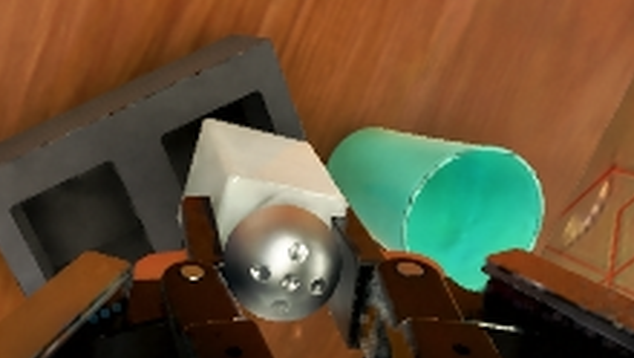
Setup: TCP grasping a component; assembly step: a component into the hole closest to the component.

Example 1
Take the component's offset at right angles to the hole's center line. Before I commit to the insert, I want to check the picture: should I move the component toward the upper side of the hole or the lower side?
Move it toward the upper side in the picture.
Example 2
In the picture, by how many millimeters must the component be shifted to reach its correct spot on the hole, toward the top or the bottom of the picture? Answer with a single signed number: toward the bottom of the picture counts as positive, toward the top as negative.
-5 mm
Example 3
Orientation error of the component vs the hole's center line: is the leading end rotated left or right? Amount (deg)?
12° right
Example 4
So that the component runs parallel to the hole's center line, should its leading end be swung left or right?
Left
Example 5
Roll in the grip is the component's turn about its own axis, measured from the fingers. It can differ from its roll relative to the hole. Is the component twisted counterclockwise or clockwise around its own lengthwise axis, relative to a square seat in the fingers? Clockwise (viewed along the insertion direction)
Clockwise
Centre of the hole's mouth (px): x=229, y=161
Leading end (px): x=242, y=182
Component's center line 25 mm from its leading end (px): x=253, y=205
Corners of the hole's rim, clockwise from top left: x=158, y=136, x=259, y=88, x=296, y=186, x=200, y=232
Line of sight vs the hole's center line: 22°
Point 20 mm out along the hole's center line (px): x=250, y=176
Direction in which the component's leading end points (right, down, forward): [0.02, -0.24, 0.97]
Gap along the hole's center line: 6 mm
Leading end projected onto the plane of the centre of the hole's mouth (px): x=236, y=177
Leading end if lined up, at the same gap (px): x=235, y=166
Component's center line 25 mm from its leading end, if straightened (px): x=271, y=204
